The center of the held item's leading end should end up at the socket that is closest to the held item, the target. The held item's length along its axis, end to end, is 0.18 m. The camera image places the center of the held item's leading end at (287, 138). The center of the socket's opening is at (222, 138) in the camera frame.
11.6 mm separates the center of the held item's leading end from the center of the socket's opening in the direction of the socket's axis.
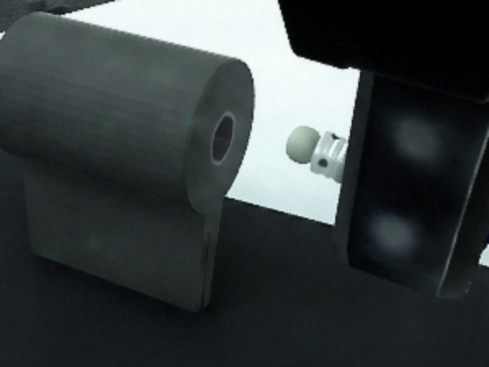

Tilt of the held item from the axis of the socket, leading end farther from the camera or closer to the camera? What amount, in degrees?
Closer, 3°
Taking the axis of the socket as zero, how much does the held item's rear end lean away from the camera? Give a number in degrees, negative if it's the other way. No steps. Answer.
+3
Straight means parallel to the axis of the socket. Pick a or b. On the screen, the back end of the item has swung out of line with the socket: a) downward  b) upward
a
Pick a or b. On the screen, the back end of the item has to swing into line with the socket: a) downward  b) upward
b
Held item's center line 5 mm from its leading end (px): (315, 149)
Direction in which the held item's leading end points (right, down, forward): [-0.88, -0.39, 0.25]
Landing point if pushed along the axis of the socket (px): (223, 121)
